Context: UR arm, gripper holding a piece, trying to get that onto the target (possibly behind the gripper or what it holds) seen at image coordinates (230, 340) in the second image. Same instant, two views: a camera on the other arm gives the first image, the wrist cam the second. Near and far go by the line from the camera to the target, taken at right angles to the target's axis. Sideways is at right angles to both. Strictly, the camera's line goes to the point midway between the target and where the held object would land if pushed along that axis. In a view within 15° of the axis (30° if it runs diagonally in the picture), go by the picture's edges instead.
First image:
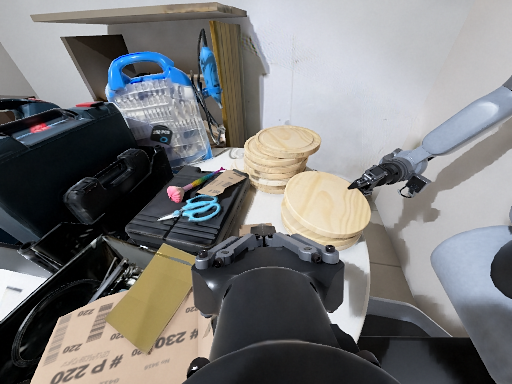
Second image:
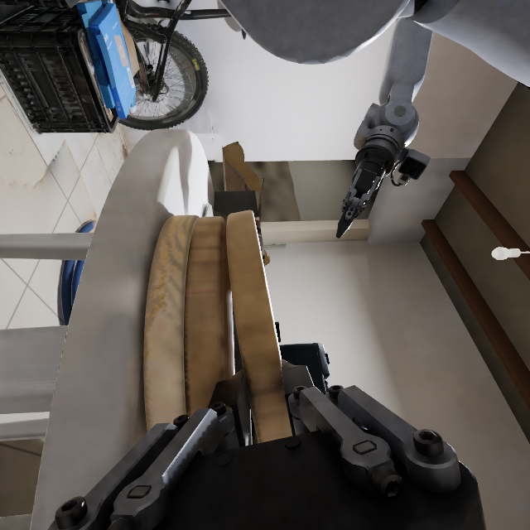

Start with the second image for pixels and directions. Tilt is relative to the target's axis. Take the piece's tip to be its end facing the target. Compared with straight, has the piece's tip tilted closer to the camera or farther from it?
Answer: Farther from the camera.
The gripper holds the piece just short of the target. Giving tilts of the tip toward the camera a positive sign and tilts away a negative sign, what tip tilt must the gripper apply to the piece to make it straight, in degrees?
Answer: +6°
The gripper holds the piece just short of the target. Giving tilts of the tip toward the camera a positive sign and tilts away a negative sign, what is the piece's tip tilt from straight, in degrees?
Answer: -6°
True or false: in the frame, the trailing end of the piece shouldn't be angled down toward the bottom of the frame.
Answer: False
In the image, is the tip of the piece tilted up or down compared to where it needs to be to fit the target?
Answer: down
